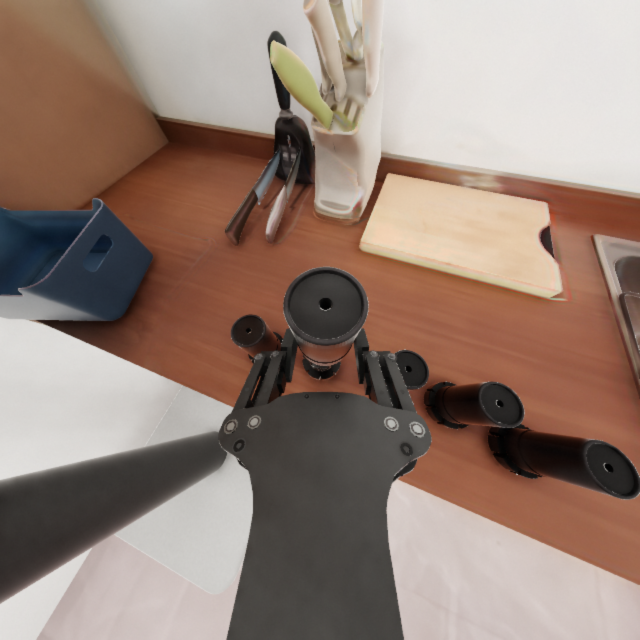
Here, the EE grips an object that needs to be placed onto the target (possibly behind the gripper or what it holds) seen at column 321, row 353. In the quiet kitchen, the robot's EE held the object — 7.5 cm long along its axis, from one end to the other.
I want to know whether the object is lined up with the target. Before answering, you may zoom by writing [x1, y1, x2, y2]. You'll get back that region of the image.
[210, 270, 390, 450]
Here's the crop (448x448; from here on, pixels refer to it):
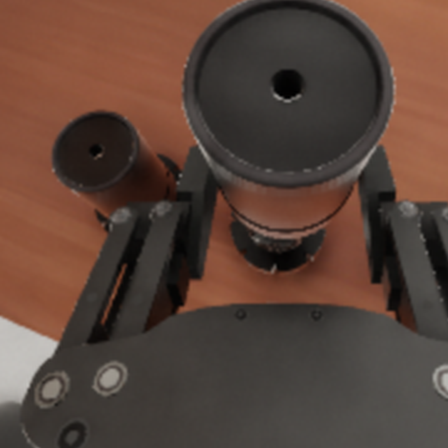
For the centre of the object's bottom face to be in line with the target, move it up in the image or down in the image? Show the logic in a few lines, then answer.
Leading end at (285, 173), target at (278, 209)
Gap along the axis ≈ 89.6 mm
Pushed straight on, it lands at (284, 229)
Its miss has a component of 20.6 px down in the image
Scale that way ≈ 1.92 px/mm
Offset = 20.6 / 1.92 = 10.7 mm
=> Up
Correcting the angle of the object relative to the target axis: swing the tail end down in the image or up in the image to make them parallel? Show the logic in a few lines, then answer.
Leading end at (285, 173)
50 mm back along its center line: (286, 124)
If it were straight, that would be at (286, 106)
The difference has a component of 17.8 px down in the image
At about 3.79 px/mm, that's 17.8 / 3.79 = 4.7 mm
Its tail end leans asin(4.7 / 50) = 5° that way, so its leading end points up in the image
=> Up
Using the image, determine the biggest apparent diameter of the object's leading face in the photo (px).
128 px
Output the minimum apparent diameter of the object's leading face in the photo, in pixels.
125 px
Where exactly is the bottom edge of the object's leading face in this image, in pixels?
(286, 239)
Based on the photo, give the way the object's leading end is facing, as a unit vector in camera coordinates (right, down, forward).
[0.02, 0.33, 0.94]
